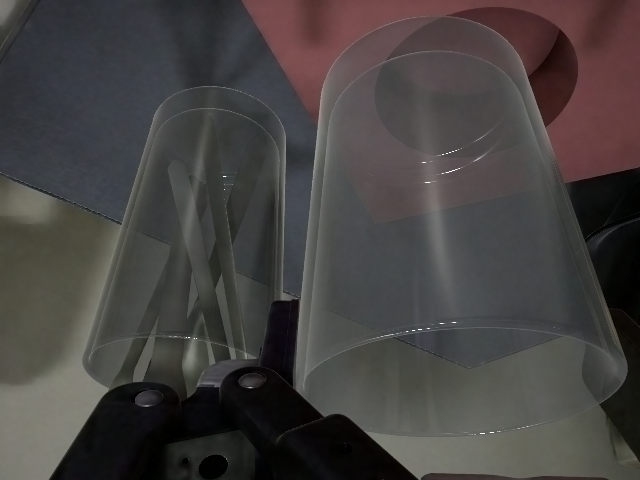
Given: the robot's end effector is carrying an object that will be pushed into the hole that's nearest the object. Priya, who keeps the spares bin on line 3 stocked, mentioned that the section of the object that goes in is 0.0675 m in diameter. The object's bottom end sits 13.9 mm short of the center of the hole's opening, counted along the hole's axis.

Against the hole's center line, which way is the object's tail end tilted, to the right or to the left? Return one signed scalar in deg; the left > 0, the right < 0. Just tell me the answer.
-1
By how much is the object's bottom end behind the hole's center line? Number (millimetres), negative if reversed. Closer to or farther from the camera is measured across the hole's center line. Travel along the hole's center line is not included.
-15.6
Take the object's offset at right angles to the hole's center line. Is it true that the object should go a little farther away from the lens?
Yes
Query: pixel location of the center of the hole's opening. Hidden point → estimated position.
x=473, y=92
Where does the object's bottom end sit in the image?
x=420, y=96
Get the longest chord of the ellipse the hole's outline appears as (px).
207
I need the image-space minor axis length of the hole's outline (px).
145
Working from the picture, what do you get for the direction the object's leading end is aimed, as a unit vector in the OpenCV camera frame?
[0.01, -0.84, 0.54]
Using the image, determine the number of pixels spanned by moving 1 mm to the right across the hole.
3.0
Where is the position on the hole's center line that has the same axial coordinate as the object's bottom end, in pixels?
x=478, y=121
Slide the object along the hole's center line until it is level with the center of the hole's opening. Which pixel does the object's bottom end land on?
x=418, y=67
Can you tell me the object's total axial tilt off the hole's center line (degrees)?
1
